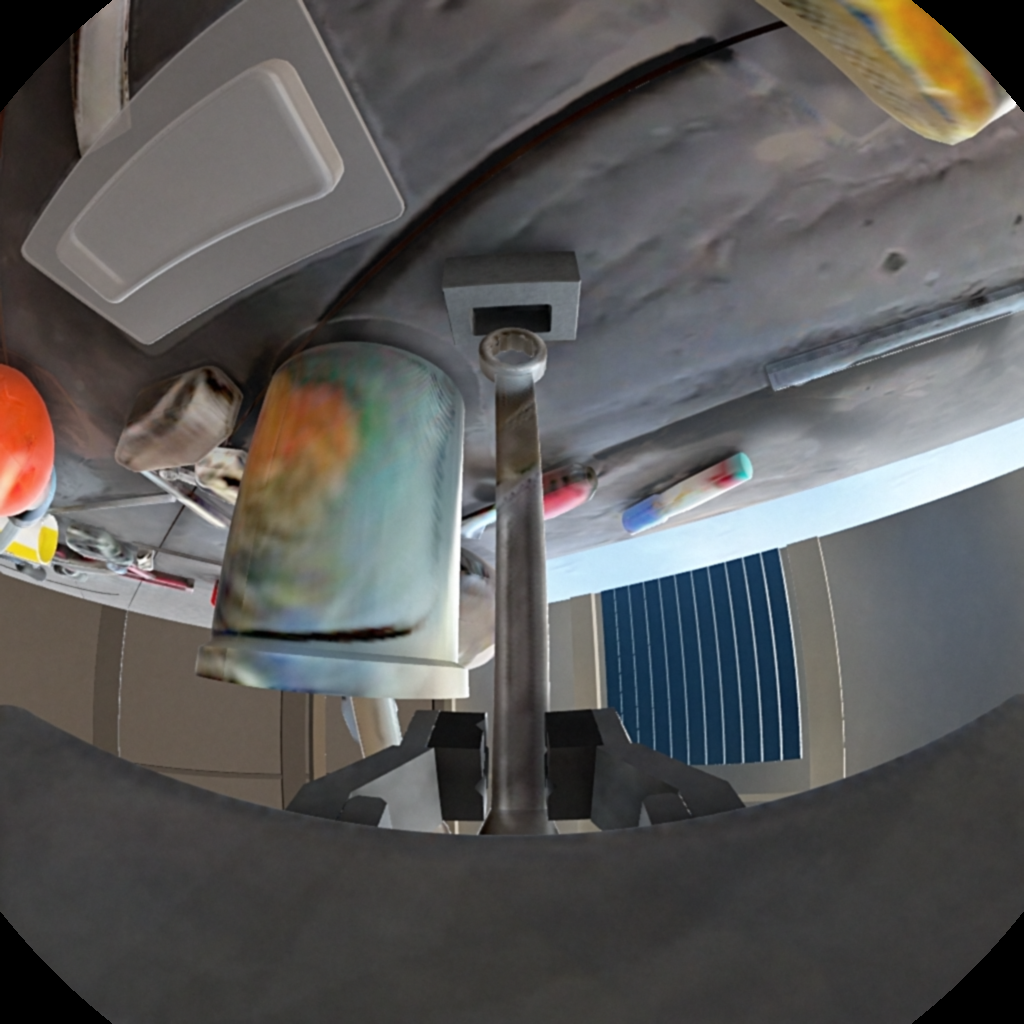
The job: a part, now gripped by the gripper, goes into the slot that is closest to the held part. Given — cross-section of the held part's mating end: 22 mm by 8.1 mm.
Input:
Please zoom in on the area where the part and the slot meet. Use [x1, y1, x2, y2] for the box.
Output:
[400, 220, 690, 510]
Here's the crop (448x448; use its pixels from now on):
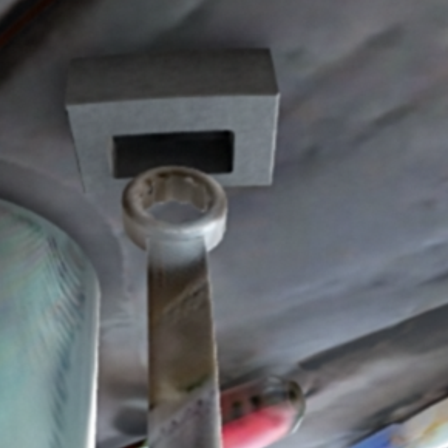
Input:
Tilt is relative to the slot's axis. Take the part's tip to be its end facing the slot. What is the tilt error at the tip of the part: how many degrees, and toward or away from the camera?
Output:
6° away from the camera
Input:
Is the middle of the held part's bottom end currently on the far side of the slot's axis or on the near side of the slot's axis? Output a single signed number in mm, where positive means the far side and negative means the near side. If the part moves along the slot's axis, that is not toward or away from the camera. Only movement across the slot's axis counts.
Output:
5.9
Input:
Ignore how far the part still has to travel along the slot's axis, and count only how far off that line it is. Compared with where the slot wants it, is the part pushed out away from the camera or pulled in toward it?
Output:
Pushed out
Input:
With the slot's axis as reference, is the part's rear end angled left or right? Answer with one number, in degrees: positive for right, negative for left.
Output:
-1
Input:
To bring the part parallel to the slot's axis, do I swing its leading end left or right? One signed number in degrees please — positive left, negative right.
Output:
1
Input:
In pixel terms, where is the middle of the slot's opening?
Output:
x=171, y=154
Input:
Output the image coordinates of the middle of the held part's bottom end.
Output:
x=171, y=178
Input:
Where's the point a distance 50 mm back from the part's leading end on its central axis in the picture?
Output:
x=173, y=359
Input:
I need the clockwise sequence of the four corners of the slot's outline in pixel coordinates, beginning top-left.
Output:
x=104, y=136, x=234, y=129, x=233, y=173, x=111, y=179
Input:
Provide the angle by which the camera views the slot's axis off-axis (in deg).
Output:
43 degrees
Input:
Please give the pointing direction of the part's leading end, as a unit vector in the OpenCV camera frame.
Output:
[-0.01, -0.88, 0.47]
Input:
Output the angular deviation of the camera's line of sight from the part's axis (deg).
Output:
40 degrees
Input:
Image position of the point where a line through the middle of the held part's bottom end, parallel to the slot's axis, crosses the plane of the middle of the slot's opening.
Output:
x=171, y=173
